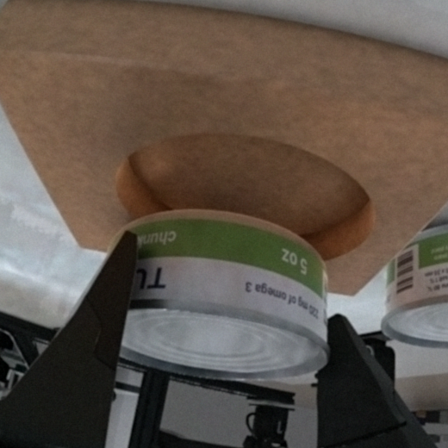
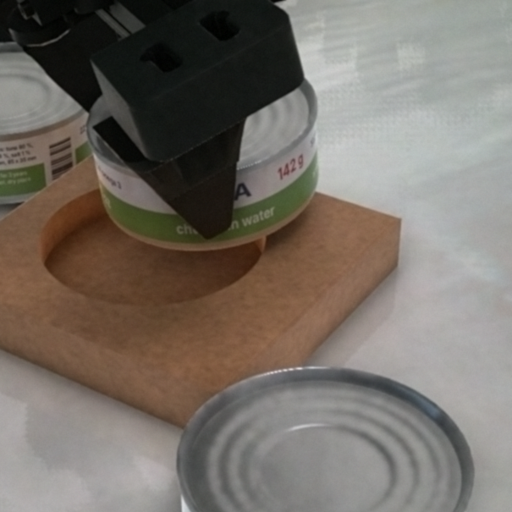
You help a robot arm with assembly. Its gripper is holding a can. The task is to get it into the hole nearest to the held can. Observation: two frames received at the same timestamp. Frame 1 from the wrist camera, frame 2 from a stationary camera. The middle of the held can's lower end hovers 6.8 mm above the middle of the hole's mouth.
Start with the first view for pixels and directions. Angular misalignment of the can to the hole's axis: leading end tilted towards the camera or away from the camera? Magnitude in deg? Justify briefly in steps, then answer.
If it were straight, the can would be seen about 70° from end-on
It's seen about 64° from end-on
Its back end leans 70 - 64 = 6° towards the camera, so its leading end points away from the camera
So: Away, 6°
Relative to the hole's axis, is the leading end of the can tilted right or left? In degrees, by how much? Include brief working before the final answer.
Leading end at [217, 265]
30 mm back along its center line: [207, 340]
If it were straight, that would be at [203, 341]
The difference has a component of 4.3 px right
At about 2.8 px/mm, that's 4.3 / 2.8 = 1.5 mm
Its back end leans asin(1.5 / 30) = 3° that way, so its leading end points left
So: Left, 3°
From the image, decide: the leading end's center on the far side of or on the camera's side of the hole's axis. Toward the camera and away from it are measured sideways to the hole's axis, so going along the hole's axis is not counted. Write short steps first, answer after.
The first view: leading end at [217, 265], hole at [242, 215]
The second view: leading end at [210, 189], hole at [151, 238]
Let g be the gap along the axis, d the offset away from the first view's camera, and s the offset to the right in the first view
s ≈ -5.5 mm
In the first view it looks 20.4 mm out along the axis: 0.89 g + 0.46 d + 0.01 s = 20.4
In the second view it looks 23.6 mm across the axis (right is positive): 0.61 d - 0.79 s = 23.6
Solving: g = 6.7 mm, d = 31.6 mm
So: Far side
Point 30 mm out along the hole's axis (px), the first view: [227, 303]
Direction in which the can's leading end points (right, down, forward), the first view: [0.10, -0.84, 0.53]
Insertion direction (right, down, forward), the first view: [0.16, -0.88, 0.45]
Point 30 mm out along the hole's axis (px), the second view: [148, 169]
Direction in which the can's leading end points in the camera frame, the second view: [0.14, 0.76, 0.63]
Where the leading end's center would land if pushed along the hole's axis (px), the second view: [211, 204]
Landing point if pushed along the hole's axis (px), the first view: [220, 249]
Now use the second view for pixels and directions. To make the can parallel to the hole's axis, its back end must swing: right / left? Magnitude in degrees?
Right, 5°
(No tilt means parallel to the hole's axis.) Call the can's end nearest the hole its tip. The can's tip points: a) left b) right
b
